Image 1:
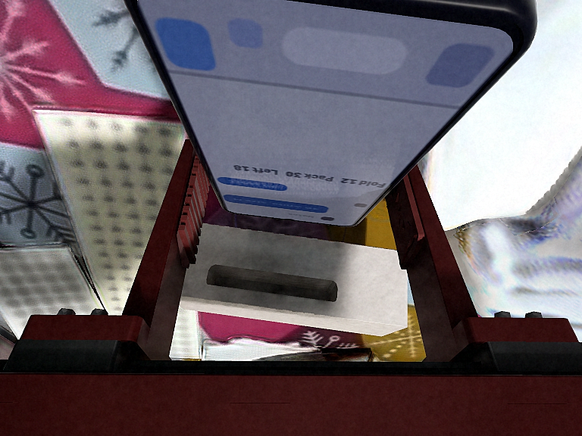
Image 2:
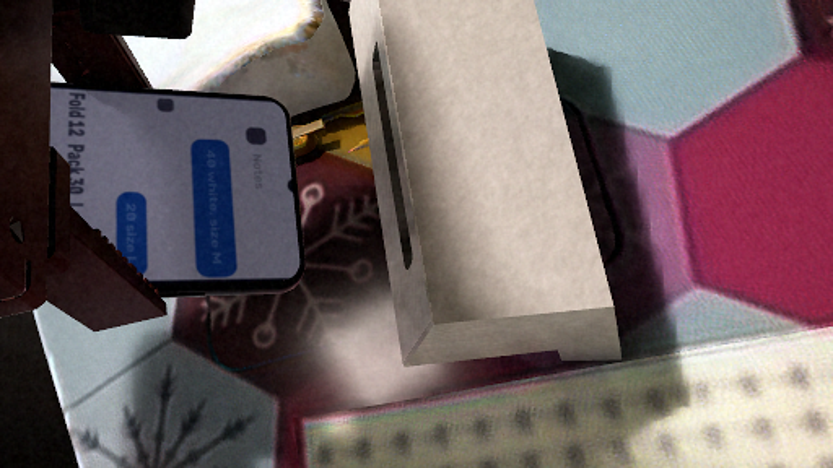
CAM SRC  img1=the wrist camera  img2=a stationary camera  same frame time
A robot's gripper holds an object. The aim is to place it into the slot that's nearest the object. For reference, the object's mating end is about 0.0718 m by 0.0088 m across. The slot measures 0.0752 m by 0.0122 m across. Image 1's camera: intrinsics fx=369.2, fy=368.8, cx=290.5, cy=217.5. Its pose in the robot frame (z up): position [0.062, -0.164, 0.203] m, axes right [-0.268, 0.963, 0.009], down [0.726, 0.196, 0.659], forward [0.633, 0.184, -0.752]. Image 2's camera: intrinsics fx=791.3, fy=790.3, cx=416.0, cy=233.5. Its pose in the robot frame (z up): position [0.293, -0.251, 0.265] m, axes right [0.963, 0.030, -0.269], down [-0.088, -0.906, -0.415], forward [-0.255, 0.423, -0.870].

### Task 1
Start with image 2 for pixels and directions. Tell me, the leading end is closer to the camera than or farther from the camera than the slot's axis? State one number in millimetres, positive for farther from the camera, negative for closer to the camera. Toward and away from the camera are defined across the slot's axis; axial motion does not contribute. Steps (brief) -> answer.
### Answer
Image 2: leading end at x=297, y=191, slot at x=390, y=152
Image 1: leading end at x=290, y=214, slot at x=272, y=282
Let g be the gap along the axis, d the offset away from image 2's camera, and s the offset downward in image 2
s ≈ 10.9 mm
In image 2 it looks 31.9 mm out along the axis: 0.98 g + 0.2 d = 31.9
In image 1 it looks 37.1 mm out along the axis: 0.23 g + 0.82 d + 0.53 s = 37.1
Solving: g = 26.3 mm, d = 30.8 mm
Answer: +30.8
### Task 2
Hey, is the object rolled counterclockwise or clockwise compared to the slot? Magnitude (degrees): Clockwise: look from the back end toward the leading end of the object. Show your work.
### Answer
Across its leading end, its midline runs from x=289, y=113 to x=305, y=278
Matched to the slot, that would run from x=289, y=112 to x=305, y=279
So it's rolled about 1° counterclockwise
Answer: counterclockwise, 1 deg
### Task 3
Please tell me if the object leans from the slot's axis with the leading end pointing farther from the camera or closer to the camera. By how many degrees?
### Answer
farther, 7 deg
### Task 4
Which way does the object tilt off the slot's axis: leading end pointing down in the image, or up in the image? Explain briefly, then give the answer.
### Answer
Leading end at x=297, y=191
50 mm back along its center line: x=139, y=187
If it were straight, that would be at x=140, y=201
The difference has a component of 13.5 px up in the image
At about 3.16 px/mm, that's 13.5 / 3.16 = 4.3 mm
Its back end leans asin(4.3 / 50) = 5° that way, so its leading end points down in the image
Answer: down
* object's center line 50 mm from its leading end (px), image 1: x=296, y=182
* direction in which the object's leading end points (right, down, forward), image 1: [-0.05, 0.25, 0.97]
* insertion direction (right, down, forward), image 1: [-0.06, 0.39, 0.92]
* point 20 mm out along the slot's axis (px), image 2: x=325, y=155
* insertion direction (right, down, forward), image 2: [0.97, -0.07, 0.23]
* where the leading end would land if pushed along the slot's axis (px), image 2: x=374, y=187
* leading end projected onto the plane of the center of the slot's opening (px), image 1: x=287, y=231
